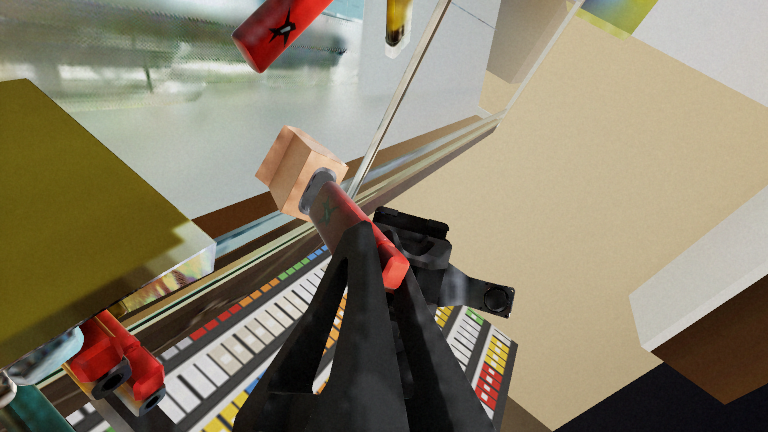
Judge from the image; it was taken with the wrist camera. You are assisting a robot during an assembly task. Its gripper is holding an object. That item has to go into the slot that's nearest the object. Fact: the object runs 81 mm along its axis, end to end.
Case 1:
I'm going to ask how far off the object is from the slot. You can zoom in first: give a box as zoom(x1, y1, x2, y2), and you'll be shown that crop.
zoom(270, 140, 390, 260)
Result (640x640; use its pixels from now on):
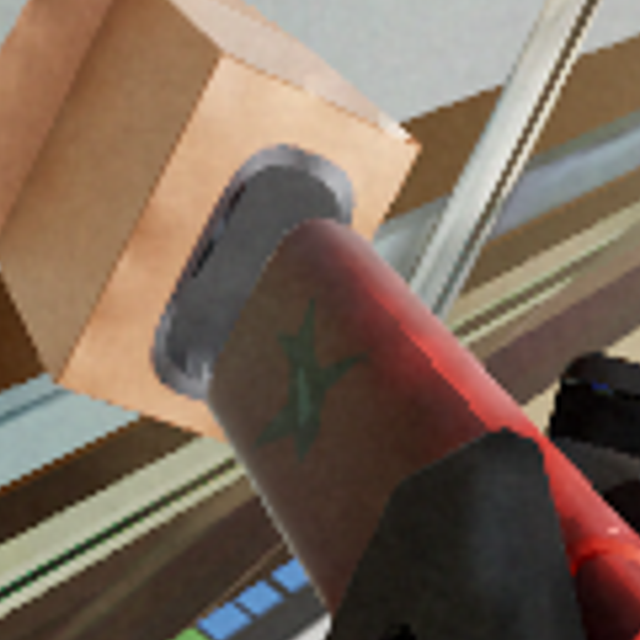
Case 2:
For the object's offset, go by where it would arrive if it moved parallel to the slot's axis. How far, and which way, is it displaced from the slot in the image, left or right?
2 mm left
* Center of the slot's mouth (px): [253, 278]
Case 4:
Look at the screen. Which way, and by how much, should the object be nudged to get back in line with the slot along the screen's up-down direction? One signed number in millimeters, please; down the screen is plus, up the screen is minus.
+4 mm
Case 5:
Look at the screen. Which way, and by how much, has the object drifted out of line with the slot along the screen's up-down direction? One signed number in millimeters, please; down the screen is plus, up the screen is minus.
-4 mm
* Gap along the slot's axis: 20 mm
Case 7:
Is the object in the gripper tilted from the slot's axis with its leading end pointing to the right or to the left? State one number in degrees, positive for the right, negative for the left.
1
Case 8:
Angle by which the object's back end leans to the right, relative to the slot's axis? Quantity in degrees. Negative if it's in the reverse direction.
-1
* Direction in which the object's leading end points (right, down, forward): [-0.42, -0.42, 0.81]
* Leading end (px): [283, 320]
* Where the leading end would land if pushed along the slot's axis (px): [228, 249]
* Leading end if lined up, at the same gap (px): [309, 351]
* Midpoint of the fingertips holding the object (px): [535, 480]
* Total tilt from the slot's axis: 1°
